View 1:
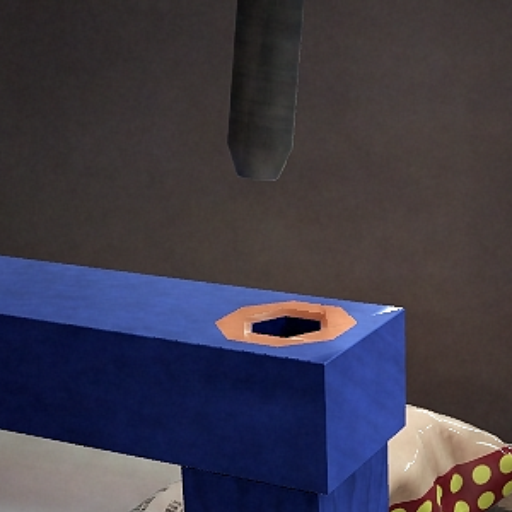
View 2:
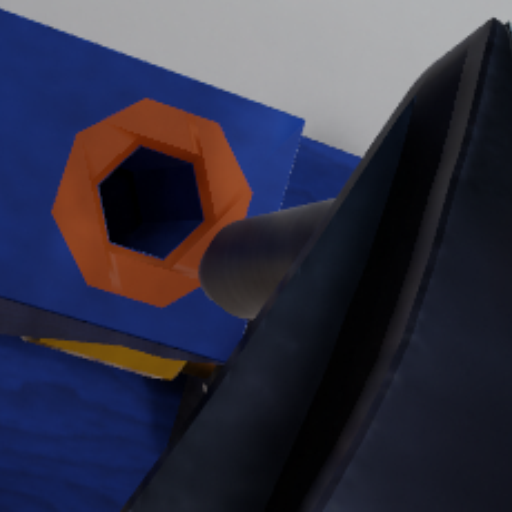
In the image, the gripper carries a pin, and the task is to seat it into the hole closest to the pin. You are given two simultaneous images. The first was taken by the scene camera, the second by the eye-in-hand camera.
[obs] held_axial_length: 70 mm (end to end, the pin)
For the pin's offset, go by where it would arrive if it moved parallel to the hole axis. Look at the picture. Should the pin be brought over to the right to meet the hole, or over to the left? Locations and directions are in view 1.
right
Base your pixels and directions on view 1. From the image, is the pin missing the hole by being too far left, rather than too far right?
Yes
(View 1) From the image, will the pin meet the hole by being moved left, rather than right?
No
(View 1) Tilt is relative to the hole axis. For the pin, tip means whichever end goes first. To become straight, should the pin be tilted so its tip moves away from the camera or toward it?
It should be tilted so its tip moves away from the camera.
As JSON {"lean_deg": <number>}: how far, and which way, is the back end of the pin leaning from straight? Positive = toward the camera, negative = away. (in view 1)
{"lean_deg": -3.7}
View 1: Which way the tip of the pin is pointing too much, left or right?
It points too much to the left.
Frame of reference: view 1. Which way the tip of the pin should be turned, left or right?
It should be turned to the right.
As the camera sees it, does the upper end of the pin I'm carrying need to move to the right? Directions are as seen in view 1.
No
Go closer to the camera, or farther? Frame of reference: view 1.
Farther.
